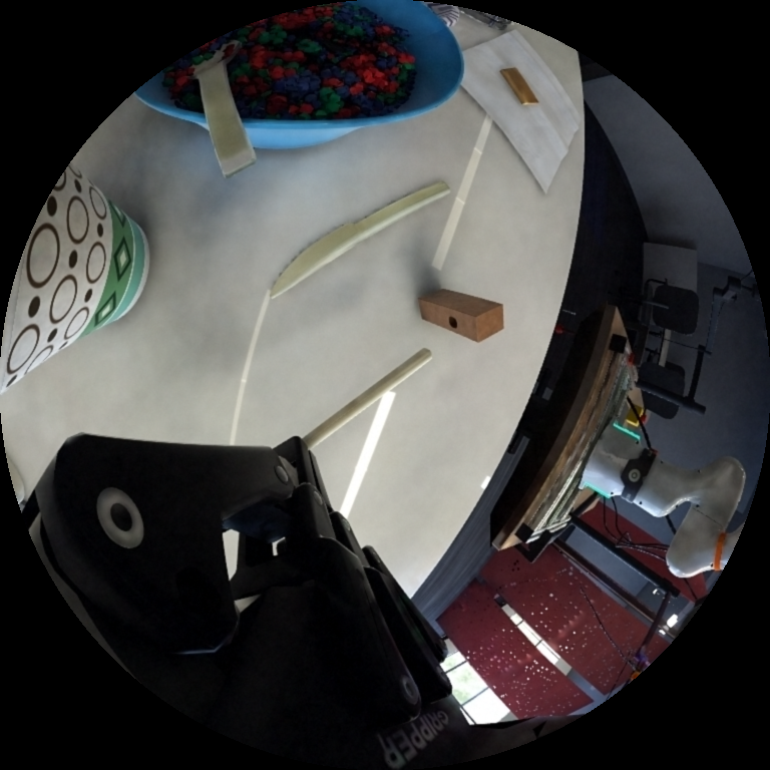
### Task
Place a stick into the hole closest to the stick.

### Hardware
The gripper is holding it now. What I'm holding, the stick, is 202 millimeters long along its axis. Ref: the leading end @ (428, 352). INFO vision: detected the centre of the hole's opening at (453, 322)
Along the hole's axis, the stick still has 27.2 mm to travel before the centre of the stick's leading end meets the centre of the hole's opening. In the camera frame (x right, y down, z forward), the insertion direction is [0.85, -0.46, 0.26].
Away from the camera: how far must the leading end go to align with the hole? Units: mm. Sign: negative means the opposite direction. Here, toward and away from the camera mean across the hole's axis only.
6.5
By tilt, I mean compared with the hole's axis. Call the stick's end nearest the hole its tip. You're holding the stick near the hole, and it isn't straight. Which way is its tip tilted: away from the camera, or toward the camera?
away
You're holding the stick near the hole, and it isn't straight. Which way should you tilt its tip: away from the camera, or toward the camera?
toward
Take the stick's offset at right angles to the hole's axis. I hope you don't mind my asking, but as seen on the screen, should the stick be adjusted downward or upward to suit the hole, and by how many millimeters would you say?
Upward, 8.9 mm
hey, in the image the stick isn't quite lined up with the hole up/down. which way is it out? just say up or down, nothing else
down
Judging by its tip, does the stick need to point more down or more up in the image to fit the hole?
down
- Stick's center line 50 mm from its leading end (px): (352, 410)
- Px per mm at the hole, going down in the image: 1.7
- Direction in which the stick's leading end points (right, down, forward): [0.75, -0.57, 0.32]
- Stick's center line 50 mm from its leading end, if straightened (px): (343, 397)
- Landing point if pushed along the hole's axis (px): (465, 333)
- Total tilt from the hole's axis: 9 deg
